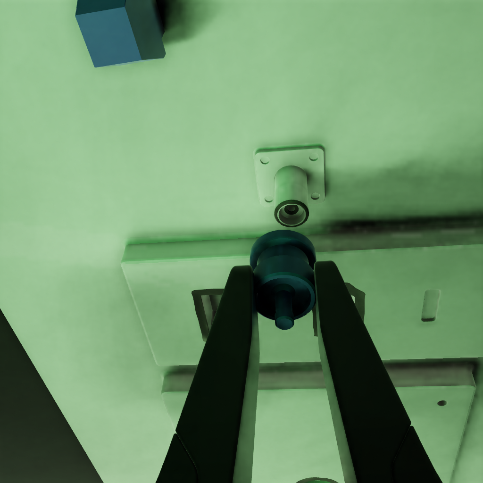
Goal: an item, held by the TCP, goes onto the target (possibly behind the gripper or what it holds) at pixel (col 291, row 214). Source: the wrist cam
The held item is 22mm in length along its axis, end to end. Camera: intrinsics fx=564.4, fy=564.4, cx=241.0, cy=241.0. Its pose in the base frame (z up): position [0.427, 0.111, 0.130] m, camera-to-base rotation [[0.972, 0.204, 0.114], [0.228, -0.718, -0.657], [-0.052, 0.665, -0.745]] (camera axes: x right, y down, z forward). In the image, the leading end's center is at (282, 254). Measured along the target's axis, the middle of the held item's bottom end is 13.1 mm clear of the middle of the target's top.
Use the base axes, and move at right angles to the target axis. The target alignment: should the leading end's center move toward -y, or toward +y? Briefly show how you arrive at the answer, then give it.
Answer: Move to the right ≈ 2.2 mm, along [0.96, 0.29, 0.00]
Move further from the camera ≈ -0.9 mm, along [0.29, -0.96, 0.00]
y: 2.2 × 0.29 + -0.9 × -0.96 = 1.5 mm
So: +y
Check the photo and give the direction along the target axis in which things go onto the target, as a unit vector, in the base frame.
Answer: [0.00, 0.00, -1.00]
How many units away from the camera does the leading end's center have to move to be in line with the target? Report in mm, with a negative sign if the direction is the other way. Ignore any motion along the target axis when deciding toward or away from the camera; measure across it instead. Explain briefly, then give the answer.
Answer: Leading end at (282, 254), target at (291, 214)
Gap along the axis ≈ 13.1 mm
Pushed straight on, it lands at (282, 217)
Its miss has a component of 2.8 px further from the camera
Scale that way ≈ 3.21 px/mm
Offset = 2.8 / 3.21 = 0.9 mm
So: -0.9
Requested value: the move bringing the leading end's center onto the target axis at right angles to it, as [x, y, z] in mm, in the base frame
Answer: [1.8, 1.5, 0.0]
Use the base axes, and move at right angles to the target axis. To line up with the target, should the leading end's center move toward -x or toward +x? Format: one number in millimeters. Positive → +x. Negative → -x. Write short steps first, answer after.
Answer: Move to the right ≈ 2.2 mm, along [0.96, 0.29, 0.00]
Move further from the camera ≈ -0.9 mm, along [0.29, -0.96, 0.00]
x: 2.2 × 0.96 + -0.9 × 0.29 = 1.9 mm
So: 1.9
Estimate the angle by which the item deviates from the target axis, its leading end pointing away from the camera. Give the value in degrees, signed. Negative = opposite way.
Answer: 6
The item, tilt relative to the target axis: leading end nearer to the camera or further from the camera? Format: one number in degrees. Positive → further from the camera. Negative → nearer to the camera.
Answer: 6
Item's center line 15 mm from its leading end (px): (283, 299)
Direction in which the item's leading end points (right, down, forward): [0.05, -0.59, 0.81]
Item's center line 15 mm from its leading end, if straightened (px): (282, 304)
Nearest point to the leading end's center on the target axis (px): (292, 251)
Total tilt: 6 degrees
